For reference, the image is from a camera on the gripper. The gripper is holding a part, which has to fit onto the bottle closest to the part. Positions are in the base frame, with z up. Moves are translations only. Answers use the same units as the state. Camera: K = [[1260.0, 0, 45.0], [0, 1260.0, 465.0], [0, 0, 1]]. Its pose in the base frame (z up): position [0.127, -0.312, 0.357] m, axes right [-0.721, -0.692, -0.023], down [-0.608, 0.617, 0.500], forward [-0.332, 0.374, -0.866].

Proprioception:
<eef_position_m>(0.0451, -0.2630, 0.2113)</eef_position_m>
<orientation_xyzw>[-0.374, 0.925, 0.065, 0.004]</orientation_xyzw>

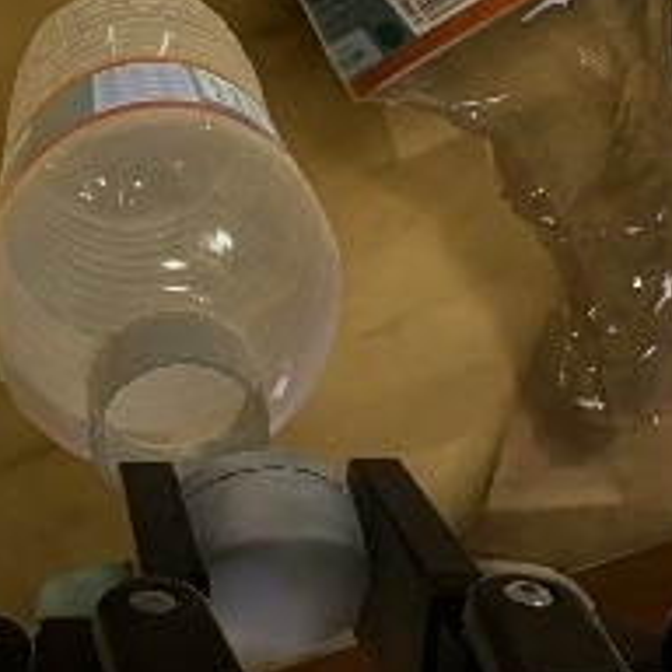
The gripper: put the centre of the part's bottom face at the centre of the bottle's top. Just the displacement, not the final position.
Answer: (0.0102, 0.0028, -0.0131)
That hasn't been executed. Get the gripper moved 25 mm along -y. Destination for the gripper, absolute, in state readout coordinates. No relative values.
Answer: (0.0451, -0.2880, 0.2113)
